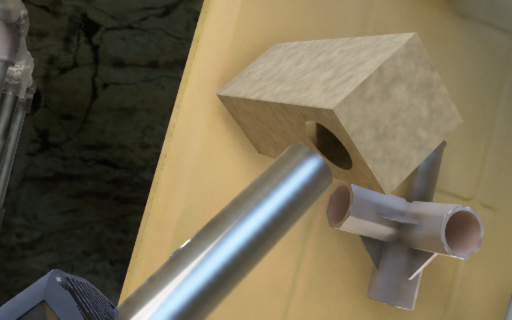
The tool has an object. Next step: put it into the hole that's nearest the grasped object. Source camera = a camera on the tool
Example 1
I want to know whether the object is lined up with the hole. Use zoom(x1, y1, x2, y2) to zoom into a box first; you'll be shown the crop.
zoom(120, 70, 370, 320)
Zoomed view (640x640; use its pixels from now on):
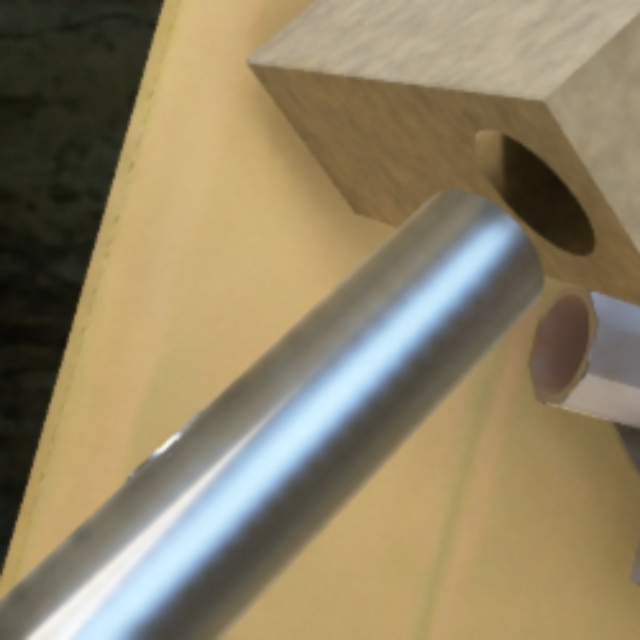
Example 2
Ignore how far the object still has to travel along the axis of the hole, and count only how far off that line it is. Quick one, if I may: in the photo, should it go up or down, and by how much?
Up, 1.0 mm
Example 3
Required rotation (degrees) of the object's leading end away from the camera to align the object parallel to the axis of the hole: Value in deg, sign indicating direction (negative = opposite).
-18.6
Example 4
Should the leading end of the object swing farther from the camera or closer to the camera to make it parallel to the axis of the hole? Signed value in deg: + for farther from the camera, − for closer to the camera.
-18.6
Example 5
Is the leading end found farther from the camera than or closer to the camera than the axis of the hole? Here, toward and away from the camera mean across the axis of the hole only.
closer
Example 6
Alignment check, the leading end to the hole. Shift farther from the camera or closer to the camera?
farther
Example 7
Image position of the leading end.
(482, 250)
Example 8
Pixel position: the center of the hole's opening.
(533, 193)
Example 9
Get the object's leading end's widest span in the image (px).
149
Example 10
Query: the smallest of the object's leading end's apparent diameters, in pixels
86
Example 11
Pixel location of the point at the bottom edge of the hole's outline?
(590, 253)
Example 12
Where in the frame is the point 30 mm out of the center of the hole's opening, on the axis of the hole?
(390, 326)
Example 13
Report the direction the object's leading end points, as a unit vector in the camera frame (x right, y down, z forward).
[0.63, -0.57, 0.53]
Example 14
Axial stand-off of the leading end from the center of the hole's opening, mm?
12.7 mm
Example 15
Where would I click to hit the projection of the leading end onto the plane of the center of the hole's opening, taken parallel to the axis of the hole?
(543, 194)
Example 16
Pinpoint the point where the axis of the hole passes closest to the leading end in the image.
(474, 248)
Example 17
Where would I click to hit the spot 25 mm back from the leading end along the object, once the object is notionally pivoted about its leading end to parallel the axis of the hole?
(359, 365)
